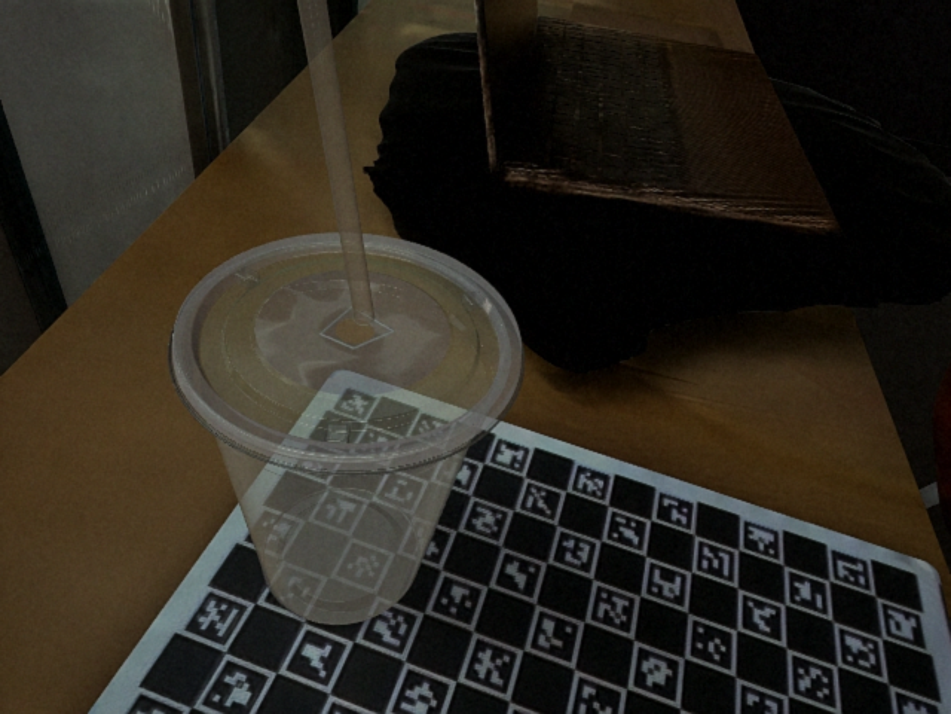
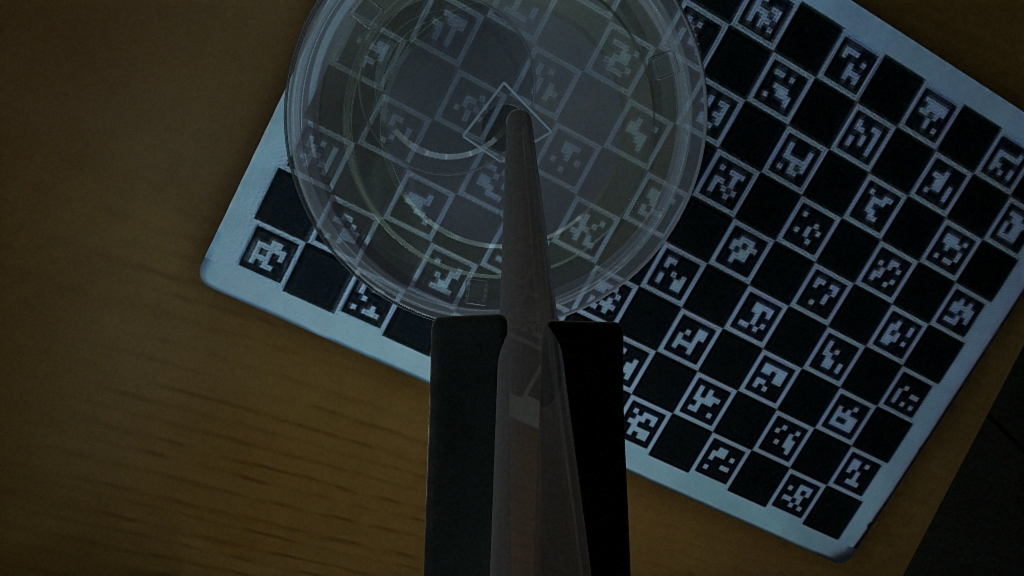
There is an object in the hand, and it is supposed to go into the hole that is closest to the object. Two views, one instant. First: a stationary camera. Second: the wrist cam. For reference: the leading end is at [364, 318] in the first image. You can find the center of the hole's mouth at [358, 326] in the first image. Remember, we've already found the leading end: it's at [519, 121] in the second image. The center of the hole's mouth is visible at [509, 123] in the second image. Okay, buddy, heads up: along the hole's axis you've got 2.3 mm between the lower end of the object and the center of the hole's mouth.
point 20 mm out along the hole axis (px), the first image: [359, 271]
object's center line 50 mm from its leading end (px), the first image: [339, 165]
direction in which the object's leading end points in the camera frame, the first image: [0.01, 0.70, 0.71]
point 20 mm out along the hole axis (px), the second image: [523, 135]
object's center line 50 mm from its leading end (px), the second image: [521, 161]
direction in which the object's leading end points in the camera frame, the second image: [0.00, -0.31, 0.95]
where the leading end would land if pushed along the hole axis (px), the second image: [517, 120]
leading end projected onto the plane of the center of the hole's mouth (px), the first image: [364, 324]

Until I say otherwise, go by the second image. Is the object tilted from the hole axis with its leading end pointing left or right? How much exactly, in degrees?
right, 9 degrees

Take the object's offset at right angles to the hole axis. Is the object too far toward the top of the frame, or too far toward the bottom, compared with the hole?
Too far toward the top

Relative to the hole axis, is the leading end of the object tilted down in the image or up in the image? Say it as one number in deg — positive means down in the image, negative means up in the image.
-1

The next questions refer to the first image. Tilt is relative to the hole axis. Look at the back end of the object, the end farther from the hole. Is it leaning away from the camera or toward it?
Toward it

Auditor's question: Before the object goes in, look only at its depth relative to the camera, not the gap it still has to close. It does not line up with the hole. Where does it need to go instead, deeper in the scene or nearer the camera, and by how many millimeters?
Nearer the camera, 1 mm

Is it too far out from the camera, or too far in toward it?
Too far out from the camera, 1 mm.
